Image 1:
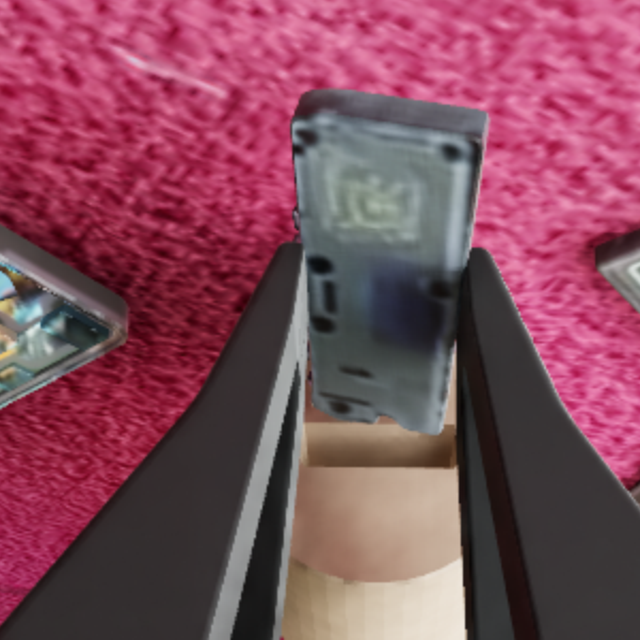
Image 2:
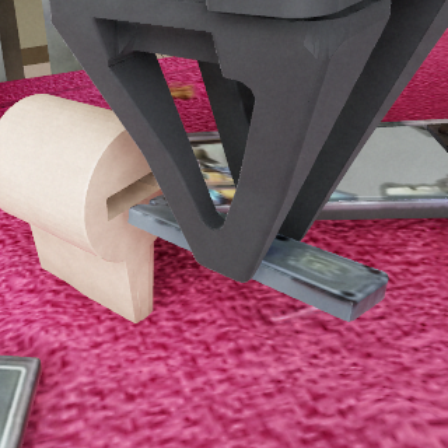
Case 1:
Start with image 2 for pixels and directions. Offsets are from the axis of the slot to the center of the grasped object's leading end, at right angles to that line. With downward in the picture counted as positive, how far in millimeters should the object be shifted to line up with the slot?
-3 mm
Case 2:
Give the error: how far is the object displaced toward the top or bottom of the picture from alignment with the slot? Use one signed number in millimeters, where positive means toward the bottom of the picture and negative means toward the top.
+3 mm
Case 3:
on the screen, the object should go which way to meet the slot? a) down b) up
b
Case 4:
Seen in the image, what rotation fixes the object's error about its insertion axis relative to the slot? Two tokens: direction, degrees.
anticlockwise 13
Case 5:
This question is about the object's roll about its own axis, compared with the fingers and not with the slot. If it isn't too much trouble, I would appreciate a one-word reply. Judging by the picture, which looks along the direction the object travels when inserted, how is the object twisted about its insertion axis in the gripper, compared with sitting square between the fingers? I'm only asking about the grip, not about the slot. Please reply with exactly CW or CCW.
CW
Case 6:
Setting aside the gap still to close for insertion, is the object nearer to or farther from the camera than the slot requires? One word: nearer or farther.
farther
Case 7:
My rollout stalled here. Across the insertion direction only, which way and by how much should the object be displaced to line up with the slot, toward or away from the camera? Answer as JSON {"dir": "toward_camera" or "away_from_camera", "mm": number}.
{"dir": "toward_camera", "mm": 1}
